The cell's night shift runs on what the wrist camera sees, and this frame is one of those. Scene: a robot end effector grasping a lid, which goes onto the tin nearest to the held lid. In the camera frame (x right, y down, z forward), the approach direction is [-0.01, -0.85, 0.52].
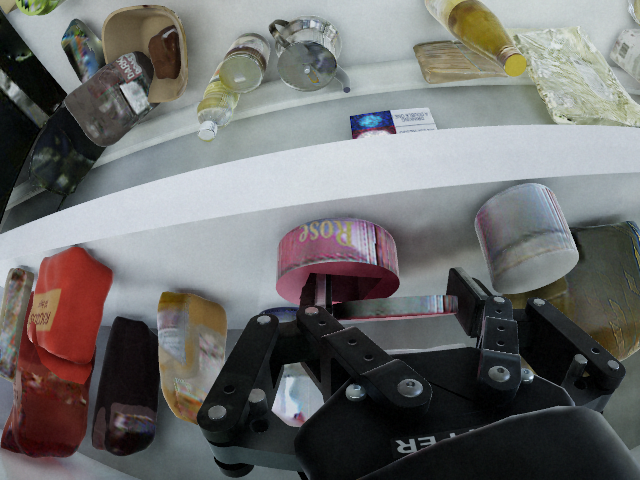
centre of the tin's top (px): (337,289)
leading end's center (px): (394,302)
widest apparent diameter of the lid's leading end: 125 px
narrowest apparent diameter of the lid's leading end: 9 px
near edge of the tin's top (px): (329,261)
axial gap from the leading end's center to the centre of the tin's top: 9.0 mm
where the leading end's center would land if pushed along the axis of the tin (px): (393,287)
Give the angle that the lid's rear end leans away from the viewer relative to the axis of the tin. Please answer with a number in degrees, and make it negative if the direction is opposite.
15
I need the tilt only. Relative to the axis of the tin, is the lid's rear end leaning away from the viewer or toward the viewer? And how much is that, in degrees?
away, 15°
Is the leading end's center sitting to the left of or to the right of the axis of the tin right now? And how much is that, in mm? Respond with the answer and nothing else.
right, 29.4 mm
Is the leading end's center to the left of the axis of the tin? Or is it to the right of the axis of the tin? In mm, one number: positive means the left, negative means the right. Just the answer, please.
-29.4
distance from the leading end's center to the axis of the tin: 29.5 mm
